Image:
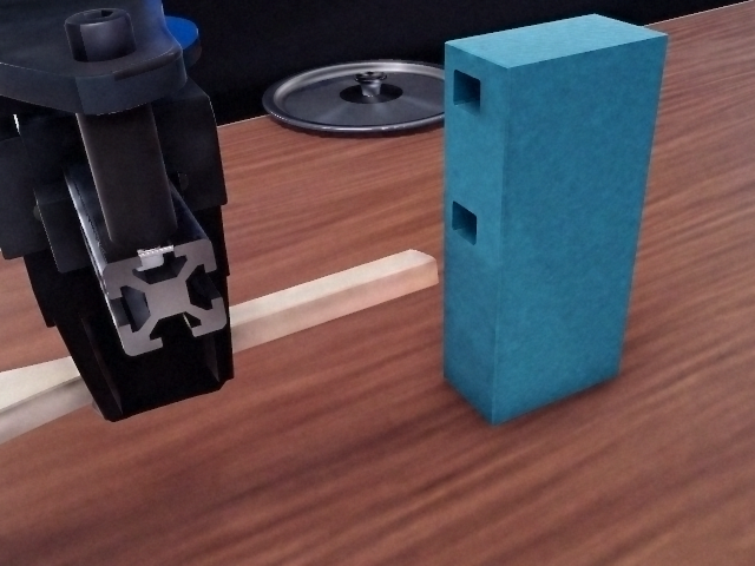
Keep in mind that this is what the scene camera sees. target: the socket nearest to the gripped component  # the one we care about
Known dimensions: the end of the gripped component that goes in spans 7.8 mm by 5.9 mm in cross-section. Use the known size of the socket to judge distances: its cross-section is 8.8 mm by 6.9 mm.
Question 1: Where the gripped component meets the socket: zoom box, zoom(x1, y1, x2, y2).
zoom(240, 60, 540, 360)
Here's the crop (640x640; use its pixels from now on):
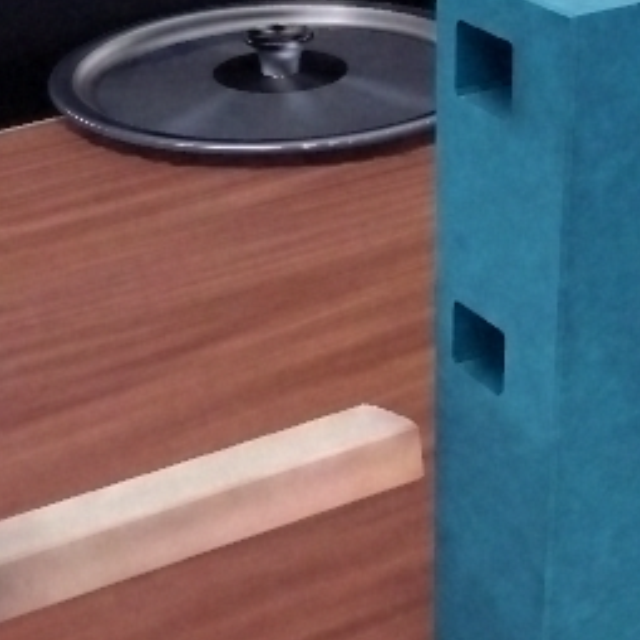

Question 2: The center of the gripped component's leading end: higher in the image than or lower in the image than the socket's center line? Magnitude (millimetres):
Lower, 6.0 mm

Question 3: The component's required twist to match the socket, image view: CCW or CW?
CW

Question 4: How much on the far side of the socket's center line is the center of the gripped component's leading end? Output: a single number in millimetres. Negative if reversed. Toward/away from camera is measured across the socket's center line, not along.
0.7

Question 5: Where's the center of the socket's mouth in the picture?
(478, 348)

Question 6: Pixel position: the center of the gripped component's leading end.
(402, 438)

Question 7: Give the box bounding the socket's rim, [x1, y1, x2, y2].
[452, 301, 504, 393]

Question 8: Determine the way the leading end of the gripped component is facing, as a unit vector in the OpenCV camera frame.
[0.88, -0.28, 0.37]

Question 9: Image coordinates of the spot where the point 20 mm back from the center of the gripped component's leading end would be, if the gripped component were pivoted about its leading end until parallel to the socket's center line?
(206, 499)

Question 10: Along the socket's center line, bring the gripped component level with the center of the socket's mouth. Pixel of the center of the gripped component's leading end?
(492, 410)
